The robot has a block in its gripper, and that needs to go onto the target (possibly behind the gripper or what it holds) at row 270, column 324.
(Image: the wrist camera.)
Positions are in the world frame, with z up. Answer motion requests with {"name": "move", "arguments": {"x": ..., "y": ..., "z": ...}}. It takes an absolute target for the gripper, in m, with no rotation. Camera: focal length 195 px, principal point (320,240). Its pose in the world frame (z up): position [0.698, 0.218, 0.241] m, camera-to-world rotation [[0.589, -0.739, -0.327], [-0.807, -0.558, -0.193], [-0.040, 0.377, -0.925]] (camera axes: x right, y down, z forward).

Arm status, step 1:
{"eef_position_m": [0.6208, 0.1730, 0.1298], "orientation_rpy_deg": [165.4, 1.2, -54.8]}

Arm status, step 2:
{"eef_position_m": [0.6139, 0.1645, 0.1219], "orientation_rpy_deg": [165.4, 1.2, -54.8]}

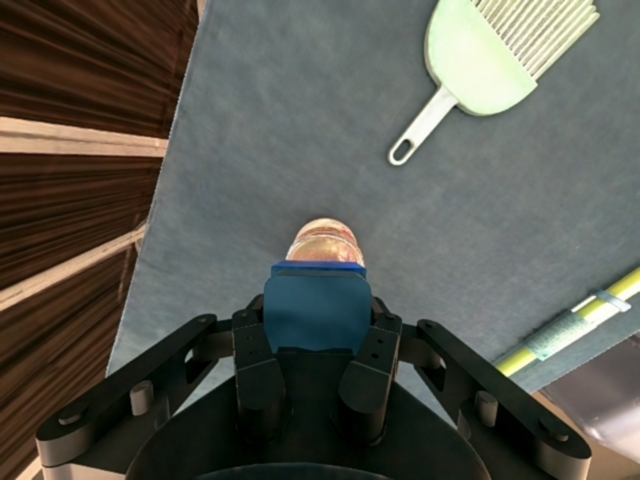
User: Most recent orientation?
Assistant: [165.4, 1.2, -54.8]

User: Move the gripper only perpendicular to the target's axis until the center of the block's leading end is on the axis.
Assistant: {"name": "move", "arguments": {"x": 0.6171, "y": 0.1620, "z": 0.1219}}

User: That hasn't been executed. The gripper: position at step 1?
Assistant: [0.6208, 0.1730, 0.1298]
